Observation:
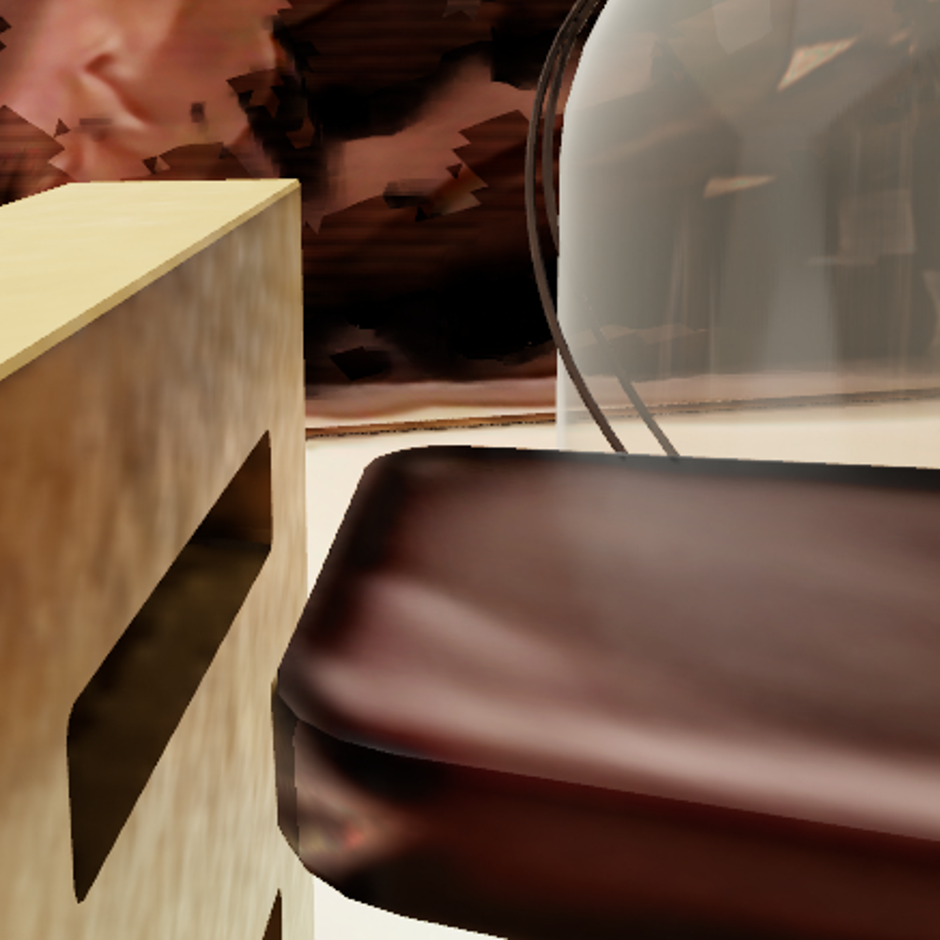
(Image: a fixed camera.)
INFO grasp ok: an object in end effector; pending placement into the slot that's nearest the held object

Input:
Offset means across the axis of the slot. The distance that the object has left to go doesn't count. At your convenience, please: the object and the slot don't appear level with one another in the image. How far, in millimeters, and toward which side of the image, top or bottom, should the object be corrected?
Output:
Toward the bottom, 2.0 mm
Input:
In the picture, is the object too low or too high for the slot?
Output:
It's too high in the picture.
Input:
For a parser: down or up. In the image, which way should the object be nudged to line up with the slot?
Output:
down
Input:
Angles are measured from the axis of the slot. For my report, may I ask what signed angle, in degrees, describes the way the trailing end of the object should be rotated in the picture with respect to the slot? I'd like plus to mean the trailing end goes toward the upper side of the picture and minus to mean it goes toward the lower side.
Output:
-1.7°
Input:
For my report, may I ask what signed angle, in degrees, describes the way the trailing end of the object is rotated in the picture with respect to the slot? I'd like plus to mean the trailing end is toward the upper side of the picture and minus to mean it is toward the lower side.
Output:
+1.7°
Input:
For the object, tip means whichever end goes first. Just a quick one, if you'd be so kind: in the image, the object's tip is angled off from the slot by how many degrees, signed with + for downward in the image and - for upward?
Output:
+1.7°
